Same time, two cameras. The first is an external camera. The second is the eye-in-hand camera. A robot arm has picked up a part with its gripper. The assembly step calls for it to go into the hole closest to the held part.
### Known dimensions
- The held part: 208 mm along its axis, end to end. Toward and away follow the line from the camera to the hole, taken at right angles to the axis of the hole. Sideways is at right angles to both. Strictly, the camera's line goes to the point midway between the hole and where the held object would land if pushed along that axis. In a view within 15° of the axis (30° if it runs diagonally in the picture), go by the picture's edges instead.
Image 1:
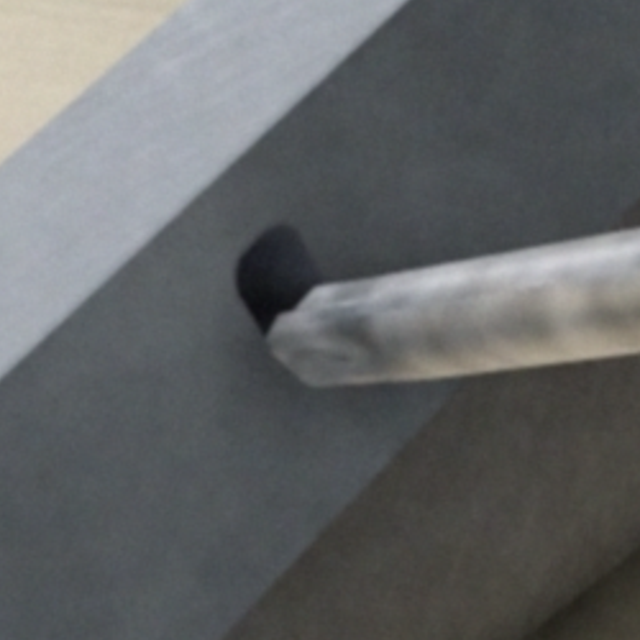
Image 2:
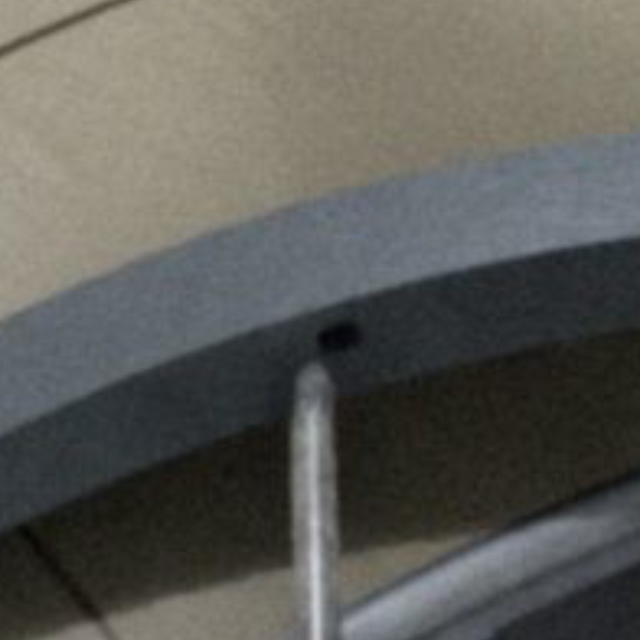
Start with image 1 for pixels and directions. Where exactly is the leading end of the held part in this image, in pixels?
(275, 342)
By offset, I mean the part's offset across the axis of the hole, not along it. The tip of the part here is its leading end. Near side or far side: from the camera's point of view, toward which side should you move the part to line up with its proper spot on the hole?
Far side
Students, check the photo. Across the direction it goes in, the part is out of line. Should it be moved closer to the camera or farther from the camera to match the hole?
Farther
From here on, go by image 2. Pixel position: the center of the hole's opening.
(340, 338)
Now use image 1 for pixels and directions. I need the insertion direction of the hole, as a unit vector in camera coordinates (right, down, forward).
[-0.57, 0.07, 0.82]
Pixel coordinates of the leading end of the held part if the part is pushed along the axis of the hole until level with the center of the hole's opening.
(242, 348)
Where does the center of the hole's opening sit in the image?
(280, 283)
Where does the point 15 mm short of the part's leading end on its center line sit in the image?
(417, 320)
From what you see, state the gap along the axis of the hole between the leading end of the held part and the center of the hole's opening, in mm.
2.7
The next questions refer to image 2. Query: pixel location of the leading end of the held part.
(315, 363)
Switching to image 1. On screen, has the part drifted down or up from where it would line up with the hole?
Down
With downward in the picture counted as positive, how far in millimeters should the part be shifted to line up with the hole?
-3.3 mm
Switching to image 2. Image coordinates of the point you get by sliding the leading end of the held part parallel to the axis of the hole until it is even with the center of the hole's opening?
(309, 353)
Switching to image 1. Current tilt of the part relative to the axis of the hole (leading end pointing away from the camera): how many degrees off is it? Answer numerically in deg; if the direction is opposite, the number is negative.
+15.2
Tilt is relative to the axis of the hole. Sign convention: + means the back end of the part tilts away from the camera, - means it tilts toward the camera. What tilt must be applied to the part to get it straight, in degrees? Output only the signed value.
+15.2
